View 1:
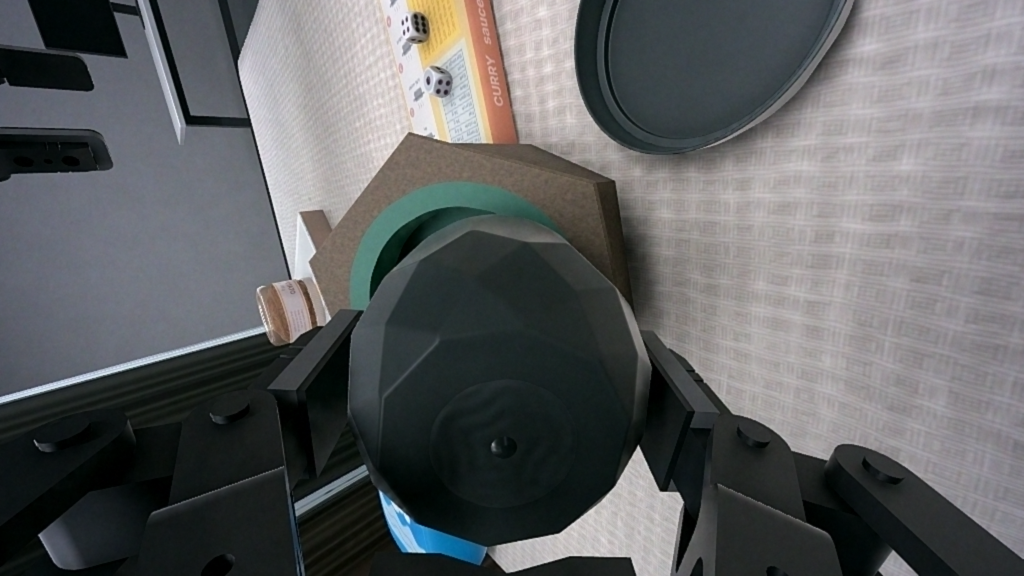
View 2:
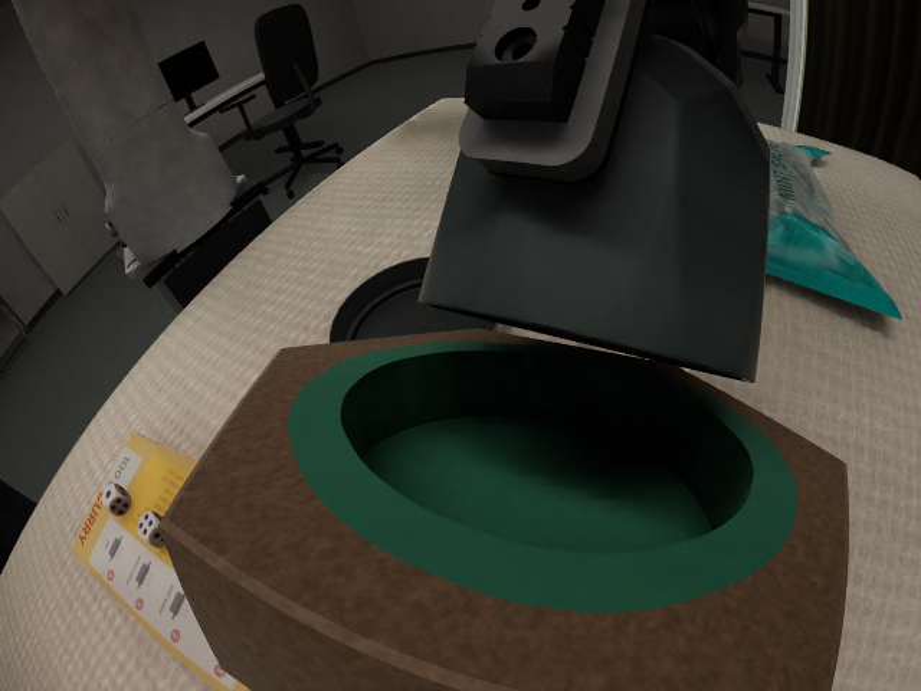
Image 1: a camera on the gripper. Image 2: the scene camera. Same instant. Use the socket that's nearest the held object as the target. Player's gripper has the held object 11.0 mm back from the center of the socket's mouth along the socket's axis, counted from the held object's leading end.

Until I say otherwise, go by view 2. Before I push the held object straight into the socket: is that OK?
Not yet. Tilt the held object's tail end 3° to the left and 13° nearer to the camera, pivoting on its leading end. Shift the held object 4.0 mm to the left and 14.8 mm nearer to the camera. Then push it straight in.
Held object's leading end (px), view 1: (496, 321)
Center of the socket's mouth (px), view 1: (463, 310)
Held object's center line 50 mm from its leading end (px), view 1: (501, 399)
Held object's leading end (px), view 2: (587, 342)
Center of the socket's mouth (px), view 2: (554, 410)
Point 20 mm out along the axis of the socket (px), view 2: (572, 307)
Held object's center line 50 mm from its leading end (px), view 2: (623, 136)
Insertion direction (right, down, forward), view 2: [-0.10, 0.96, 0.26]
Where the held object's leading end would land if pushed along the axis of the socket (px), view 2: (578, 389)
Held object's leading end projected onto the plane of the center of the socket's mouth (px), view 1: (502, 312)

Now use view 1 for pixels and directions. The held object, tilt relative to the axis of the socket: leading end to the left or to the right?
Left

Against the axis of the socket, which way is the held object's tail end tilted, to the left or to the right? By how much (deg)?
Right, 13°
